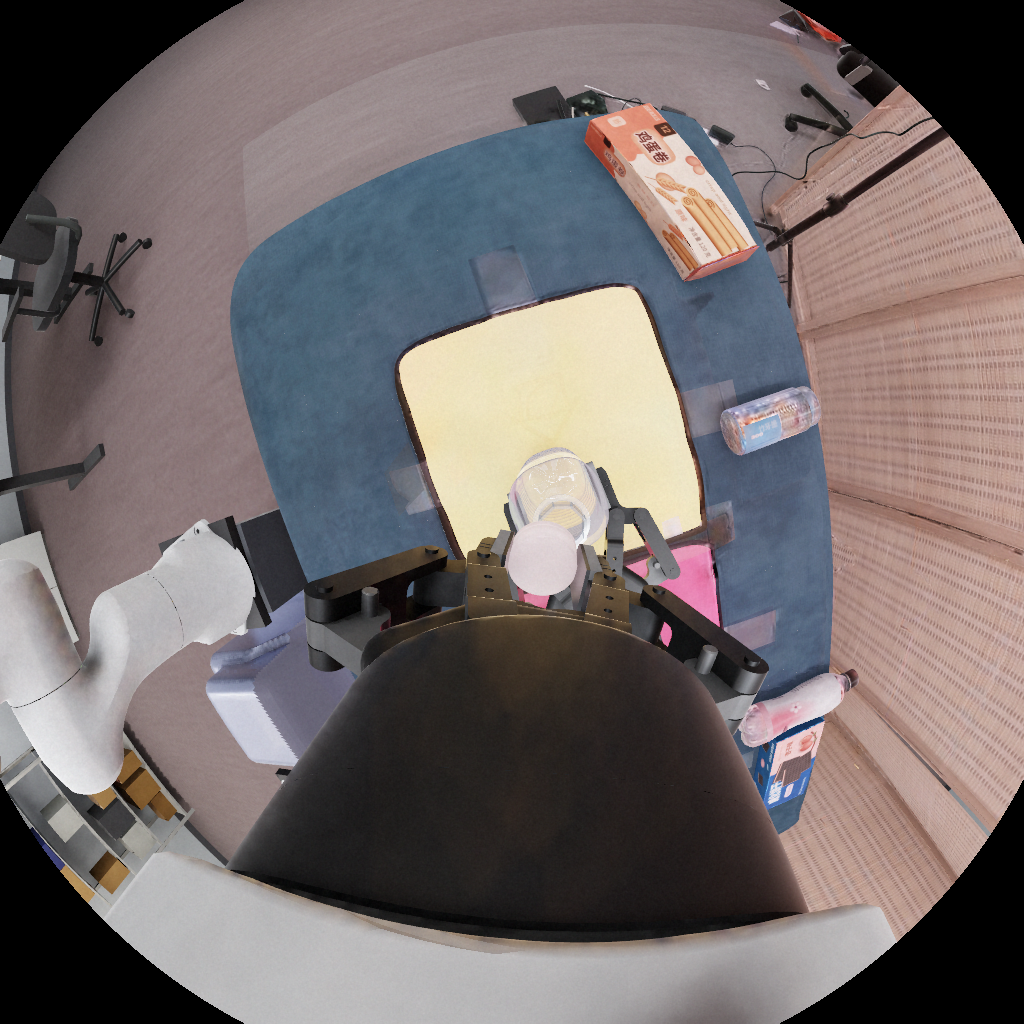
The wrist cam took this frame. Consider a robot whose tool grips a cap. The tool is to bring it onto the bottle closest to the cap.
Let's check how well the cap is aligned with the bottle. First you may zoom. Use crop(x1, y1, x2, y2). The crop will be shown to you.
crop(470, 470, 620, 620)
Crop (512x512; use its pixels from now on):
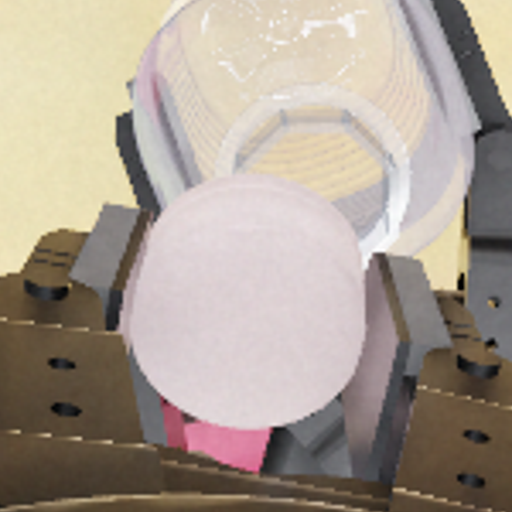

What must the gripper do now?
Tilt the cap's back end 3.6 deg right and 10.0 deg towards the camera, pivoting on its leading end. Move the cap 10.2 mm right and 6.4 mm towards the camera. Then slide it straight on.
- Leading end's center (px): (252, 274)
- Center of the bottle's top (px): (316, 206)
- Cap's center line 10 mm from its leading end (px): (249, 309)
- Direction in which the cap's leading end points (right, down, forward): [0.12, -0.38, 0.92]
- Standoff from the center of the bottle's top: 10.5 mm
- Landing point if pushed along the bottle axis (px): (252, 253)
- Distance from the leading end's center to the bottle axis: 12.1 mm
